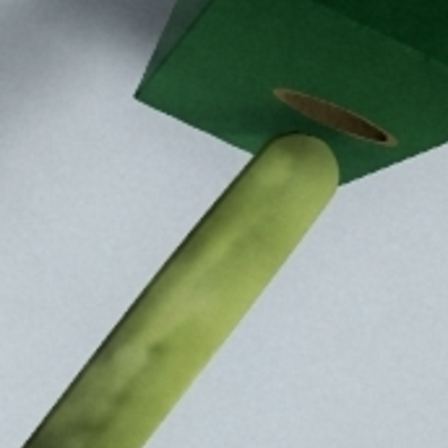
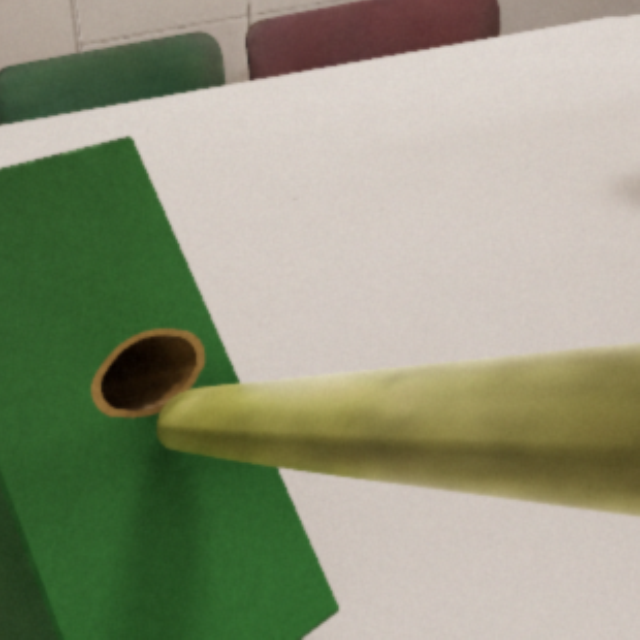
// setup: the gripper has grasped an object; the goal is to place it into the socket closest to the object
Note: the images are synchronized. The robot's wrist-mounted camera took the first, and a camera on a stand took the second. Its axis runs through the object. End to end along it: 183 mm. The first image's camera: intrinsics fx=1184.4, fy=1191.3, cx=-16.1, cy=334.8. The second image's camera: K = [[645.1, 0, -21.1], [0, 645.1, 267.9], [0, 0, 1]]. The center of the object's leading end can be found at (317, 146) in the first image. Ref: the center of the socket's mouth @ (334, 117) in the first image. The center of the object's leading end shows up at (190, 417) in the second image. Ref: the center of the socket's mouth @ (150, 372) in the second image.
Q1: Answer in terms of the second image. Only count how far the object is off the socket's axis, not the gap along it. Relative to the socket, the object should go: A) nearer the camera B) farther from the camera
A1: A
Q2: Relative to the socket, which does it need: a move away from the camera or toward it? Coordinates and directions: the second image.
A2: toward
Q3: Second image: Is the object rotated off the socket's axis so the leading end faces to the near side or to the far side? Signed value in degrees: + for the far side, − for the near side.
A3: 14
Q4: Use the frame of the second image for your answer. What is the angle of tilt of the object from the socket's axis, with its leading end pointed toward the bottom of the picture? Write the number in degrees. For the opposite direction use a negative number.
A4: -2
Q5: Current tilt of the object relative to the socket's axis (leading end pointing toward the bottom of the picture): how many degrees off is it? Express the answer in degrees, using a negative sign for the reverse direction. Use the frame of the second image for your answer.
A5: -2
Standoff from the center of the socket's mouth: 3 mm
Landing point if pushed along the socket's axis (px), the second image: (176, 418)
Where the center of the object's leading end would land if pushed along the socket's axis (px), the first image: (325, 128)
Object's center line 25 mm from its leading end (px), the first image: (214, 278)
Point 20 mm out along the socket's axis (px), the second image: (260, 348)
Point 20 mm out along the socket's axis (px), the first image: (277, 244)
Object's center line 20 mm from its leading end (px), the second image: (275, 417)
